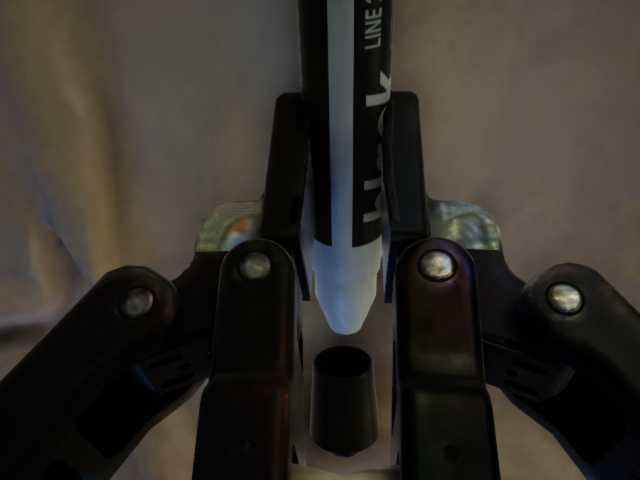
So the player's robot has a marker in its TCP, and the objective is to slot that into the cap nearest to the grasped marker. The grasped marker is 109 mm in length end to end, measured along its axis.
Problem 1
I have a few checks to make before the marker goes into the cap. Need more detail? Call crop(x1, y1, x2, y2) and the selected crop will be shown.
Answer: crop(150, 110, 520, 480)
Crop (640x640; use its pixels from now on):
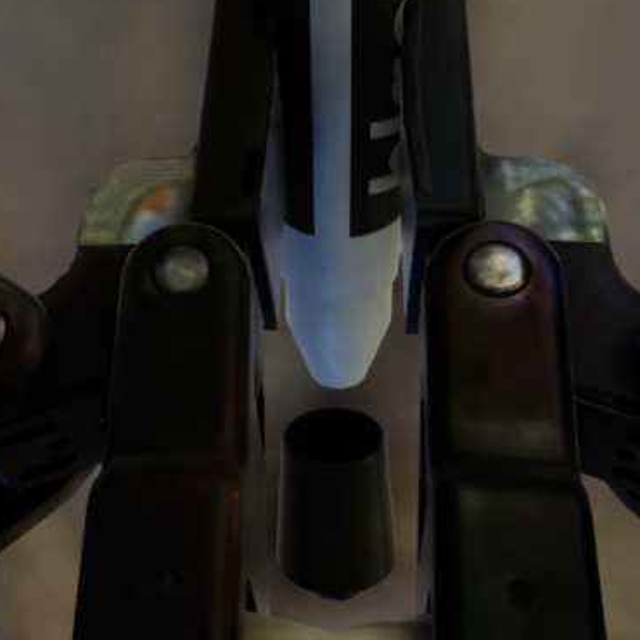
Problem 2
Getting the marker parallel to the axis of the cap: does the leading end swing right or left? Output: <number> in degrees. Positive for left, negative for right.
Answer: -1
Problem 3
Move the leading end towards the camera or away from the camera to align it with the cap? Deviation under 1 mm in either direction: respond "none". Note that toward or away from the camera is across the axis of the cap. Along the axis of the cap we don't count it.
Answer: Away
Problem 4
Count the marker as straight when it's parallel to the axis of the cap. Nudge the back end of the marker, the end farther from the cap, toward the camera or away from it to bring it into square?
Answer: Away from it
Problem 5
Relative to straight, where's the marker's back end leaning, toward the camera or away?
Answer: It's leaning toward the camera.
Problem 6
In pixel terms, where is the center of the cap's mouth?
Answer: (333, 435)
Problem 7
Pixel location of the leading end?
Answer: (338, 369)
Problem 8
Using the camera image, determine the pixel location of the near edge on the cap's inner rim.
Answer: (334, 464)
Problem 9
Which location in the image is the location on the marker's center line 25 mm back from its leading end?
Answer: (338, 223)
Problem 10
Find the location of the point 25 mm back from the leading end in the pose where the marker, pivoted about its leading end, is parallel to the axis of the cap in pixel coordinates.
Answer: (334, 207)
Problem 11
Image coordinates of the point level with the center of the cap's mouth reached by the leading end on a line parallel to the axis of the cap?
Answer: (340, 459)
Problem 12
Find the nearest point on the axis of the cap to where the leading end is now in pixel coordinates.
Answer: (331, 347)
